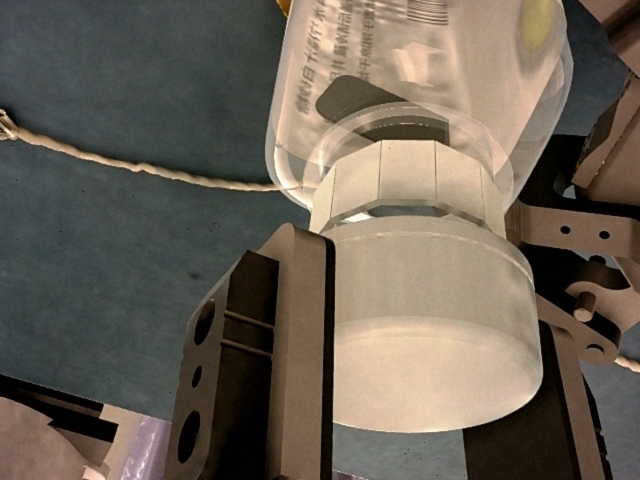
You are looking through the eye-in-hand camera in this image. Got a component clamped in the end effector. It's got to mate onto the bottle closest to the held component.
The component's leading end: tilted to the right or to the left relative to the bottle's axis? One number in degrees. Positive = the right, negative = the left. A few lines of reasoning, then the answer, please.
Leading end at (405, 286)
10 mm back along its center line: (405, 341)
If it were straight, that would be at (403, 335)
The difference has a component of 2.2 px to the right
At about 6.45 px/mm, that's 2.2 / 6.45 = 0.3 mm
Its tail end leans asin(0.3 / 10) = 2° that way, so its leading end points to the left
Answer: -2
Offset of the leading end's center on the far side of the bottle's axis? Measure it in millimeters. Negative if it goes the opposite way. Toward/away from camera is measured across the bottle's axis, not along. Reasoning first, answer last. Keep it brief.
Leading end at (405, 286), bottle at (405, 270)
Gap along the axis ≈ 6.3 mm
Pushed straight on, it lands at (405, 258)
Its miss has a component of 12.6 px nearer to the camera
Scale that way ≈ 3.88 px/mm
Offset = 12.6 / 3.88 = 3.2 mm
Answer: -3.2
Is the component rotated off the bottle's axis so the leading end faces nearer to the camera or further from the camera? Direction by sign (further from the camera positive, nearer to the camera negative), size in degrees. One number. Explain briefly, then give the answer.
If it were straight, the component would be seen about 50° from end-on
It's seen about 60° from end-on
Its tail end leans 60 - 50 = 10° further from the camera, so its leading end points nearer to the camera
Answer: -10
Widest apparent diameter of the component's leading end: 251 px
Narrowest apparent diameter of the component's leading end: 126 px
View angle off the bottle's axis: 49°
